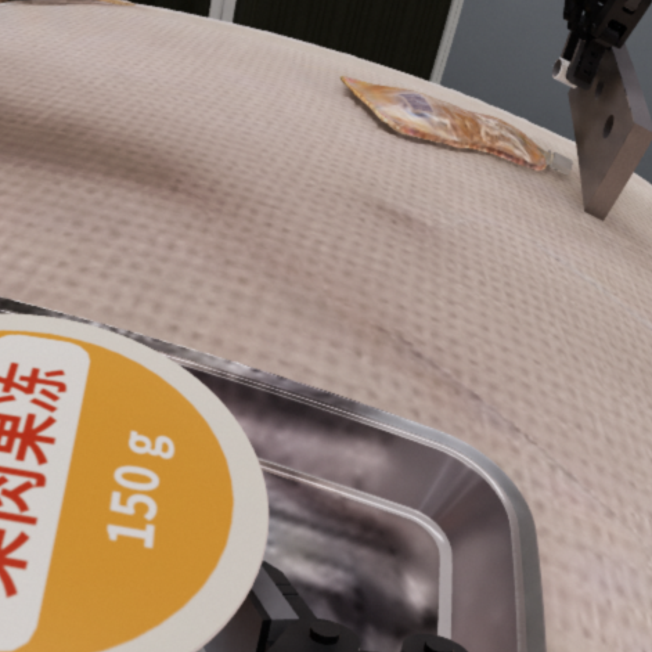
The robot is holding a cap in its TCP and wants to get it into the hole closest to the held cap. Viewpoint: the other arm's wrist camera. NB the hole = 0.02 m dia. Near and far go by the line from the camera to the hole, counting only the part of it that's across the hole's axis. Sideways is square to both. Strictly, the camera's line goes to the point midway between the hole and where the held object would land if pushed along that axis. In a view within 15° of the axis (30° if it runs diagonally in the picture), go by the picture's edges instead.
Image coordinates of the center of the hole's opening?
(599, 88)

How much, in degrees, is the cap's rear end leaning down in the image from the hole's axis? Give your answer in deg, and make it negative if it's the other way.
-1.6

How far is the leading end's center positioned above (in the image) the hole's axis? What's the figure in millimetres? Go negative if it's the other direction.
-0.3

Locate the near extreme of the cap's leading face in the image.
(582, 80)

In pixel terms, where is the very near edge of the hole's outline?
(602, 90)

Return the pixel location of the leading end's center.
(578, 78)

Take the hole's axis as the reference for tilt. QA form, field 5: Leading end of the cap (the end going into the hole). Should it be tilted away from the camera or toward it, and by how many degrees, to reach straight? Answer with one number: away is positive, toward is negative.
-8.7°

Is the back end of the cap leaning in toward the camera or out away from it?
toward

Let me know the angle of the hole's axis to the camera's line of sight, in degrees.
74.0 deg

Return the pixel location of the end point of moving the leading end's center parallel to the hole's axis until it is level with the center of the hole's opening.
(599, 88)

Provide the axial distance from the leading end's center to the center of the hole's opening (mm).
19.8 mm
